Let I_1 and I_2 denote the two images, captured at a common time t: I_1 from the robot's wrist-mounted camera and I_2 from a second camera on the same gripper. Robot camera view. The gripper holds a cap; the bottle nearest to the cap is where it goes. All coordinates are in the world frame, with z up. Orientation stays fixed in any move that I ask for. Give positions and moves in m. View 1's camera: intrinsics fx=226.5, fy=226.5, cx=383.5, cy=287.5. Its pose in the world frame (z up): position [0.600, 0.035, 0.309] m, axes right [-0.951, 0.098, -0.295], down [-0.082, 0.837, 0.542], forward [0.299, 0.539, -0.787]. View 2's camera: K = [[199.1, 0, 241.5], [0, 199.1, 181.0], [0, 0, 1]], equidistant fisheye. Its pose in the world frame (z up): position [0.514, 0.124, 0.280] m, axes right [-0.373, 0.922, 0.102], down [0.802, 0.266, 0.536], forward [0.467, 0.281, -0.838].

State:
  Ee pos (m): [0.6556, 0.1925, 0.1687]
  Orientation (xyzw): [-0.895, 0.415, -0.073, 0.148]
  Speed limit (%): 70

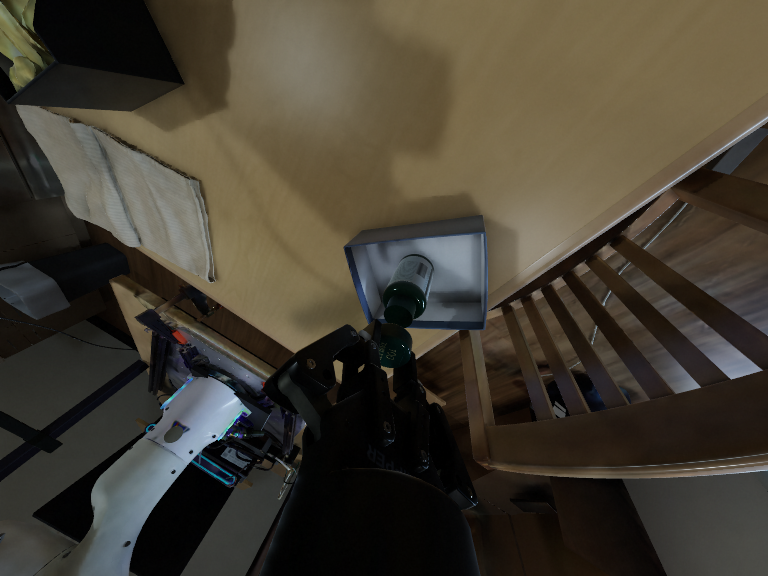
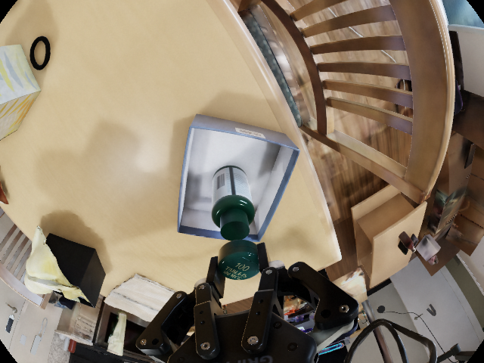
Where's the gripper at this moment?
[0.6556, 0.1925, 0.1687]
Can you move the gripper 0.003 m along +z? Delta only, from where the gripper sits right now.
[0.0000, 0.0000, 0.0030]
